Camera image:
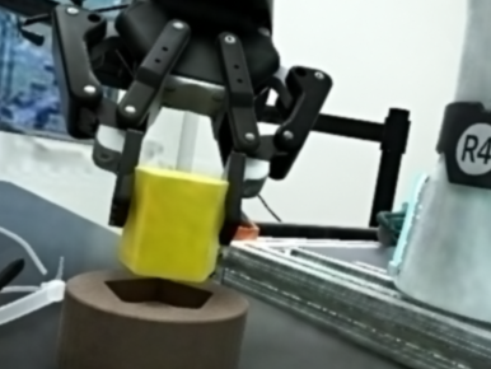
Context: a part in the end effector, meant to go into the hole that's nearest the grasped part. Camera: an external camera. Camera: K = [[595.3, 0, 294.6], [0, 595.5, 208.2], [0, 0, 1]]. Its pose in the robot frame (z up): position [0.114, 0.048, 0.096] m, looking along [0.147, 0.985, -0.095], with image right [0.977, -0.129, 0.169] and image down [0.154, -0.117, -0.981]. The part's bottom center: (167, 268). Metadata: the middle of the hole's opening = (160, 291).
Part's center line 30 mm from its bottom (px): (179, 197)
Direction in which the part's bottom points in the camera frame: [-0.18, 0.98, 0.09]
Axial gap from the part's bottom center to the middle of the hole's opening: 9.1 mm
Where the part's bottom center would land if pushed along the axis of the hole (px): (164, 290)
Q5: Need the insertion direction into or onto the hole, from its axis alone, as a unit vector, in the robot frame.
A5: [0.00, 0.00, -1.00]
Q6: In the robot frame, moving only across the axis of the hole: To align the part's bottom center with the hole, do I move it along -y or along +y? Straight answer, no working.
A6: -y
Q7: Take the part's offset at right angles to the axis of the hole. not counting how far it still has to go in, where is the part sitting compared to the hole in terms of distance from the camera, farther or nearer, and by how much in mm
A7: farther, 3.6 mm
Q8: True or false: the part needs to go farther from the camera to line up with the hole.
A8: False
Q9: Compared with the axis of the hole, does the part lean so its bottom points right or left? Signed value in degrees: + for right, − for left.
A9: -1
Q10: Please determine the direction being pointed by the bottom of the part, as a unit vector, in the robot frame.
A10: [-0.02, -0.01, -1.00]
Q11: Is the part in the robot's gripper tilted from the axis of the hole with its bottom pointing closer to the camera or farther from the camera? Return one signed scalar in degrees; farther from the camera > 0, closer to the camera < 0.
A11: 0
